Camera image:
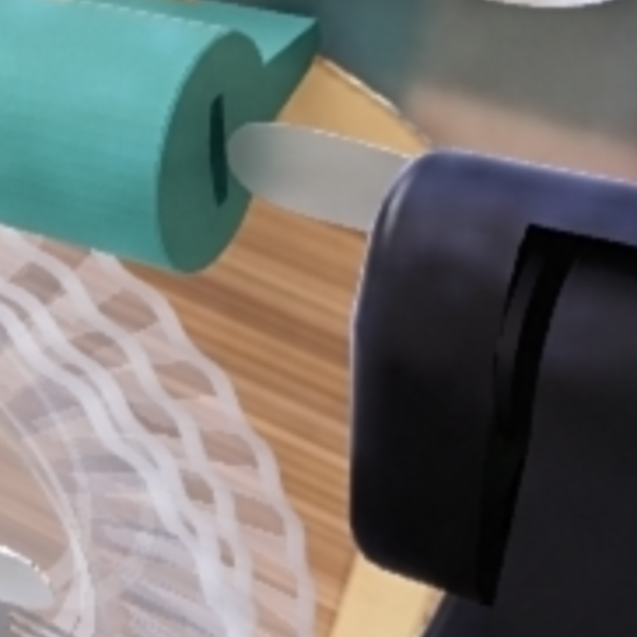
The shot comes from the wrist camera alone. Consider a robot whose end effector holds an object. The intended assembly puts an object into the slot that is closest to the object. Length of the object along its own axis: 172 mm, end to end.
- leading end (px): (228, 155)
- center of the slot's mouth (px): (217, 153)
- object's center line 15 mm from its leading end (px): (315, 175)
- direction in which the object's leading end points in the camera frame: [-0.87, -0.21, 0.44]
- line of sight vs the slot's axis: 66°
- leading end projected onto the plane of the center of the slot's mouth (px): (210, 150)
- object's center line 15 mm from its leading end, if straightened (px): (319, 175)
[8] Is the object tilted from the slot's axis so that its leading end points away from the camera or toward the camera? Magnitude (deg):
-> away, 6°
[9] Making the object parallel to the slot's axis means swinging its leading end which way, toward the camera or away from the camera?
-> toward
